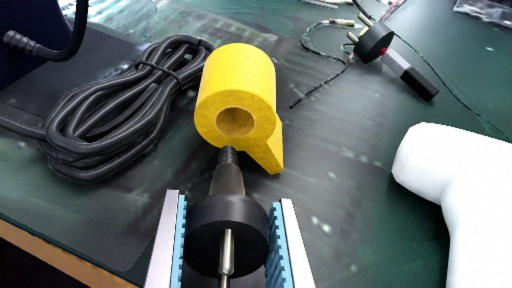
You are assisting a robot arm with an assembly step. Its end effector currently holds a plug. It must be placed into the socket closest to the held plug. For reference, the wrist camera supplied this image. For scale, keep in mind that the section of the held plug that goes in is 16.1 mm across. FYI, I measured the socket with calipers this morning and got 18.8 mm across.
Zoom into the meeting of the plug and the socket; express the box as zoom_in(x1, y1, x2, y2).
zoom_in(120, 60, 330, 270)
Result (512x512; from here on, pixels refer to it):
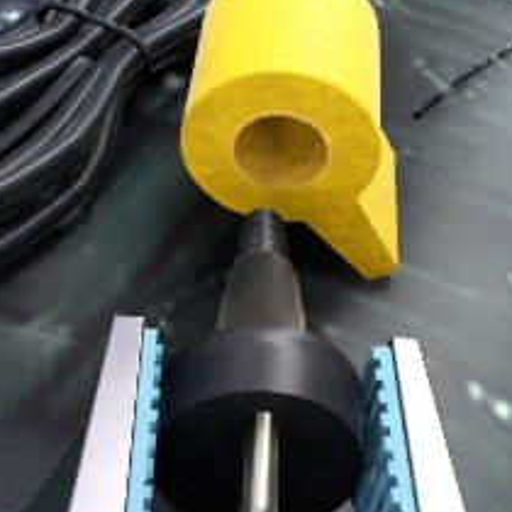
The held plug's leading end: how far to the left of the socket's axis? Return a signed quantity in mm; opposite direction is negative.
2.1
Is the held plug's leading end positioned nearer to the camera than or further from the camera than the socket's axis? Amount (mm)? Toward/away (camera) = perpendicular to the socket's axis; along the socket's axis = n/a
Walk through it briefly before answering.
Leading end at [263, 216], socket at [280, 151]
Gap along the axis ≈ 6.9 mm
Pushed straight in, it lands at [265, 193]
Its miss has a component of 42.7 px further from the camera
Scale that way ≈ 3.6 px/mm
Offset = 42.7 / 3.6 = 11.9 mm
So: Further, 11.9 mm
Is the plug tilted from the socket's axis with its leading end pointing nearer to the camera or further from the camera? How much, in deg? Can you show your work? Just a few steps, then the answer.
Leading end at [263, 216]
50 mm back along its center line: [259, 394]
If it were straight, that would be at [242, 427]
The difference has a component of 29.8 px nearer to the camera
At about 3.45 px/mm, that's 29.8 / 3.45 = 8.6 mm
Its back end leans asin(8.6 / 50) = 10° that way, so its leading end points further from the camera
So: Further, 10°
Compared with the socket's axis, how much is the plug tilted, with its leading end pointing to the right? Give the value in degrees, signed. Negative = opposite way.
-3
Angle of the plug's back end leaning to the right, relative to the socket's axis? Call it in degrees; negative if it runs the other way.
3
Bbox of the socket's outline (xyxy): [233, 115, 327, 186]
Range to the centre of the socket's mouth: 19.8 cm
